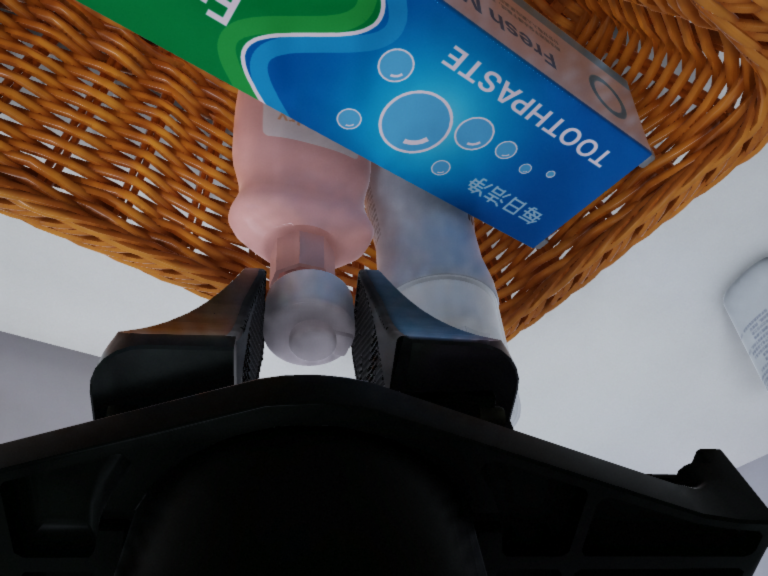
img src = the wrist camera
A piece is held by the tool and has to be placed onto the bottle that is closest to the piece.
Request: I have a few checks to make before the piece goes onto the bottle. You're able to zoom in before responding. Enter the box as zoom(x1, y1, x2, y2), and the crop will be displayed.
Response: zoom(220, 220, 430, 430)
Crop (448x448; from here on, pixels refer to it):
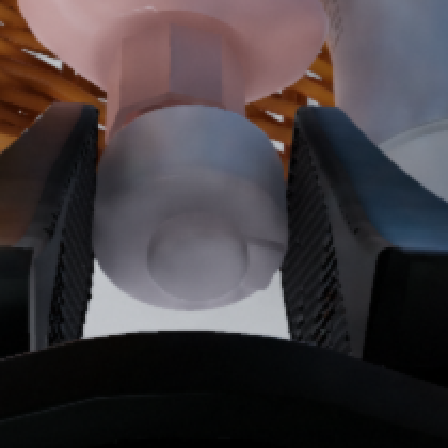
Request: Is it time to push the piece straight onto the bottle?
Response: Not yet. Swing the piece's rear end 10° away from the viewer, pivoting on its leading end. Move the piece 2.2 mm to the left and 4.3 mm away from the viewer. Then slide it straight on.
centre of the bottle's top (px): (175, 139)
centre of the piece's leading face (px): (191, 174)
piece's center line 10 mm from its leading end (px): (190, 223)
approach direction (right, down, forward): [-0.08, -0.76, 0.65]
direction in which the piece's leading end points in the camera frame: [-0.08, -0.63, 0.77]
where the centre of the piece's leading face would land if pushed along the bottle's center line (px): (191, 119)
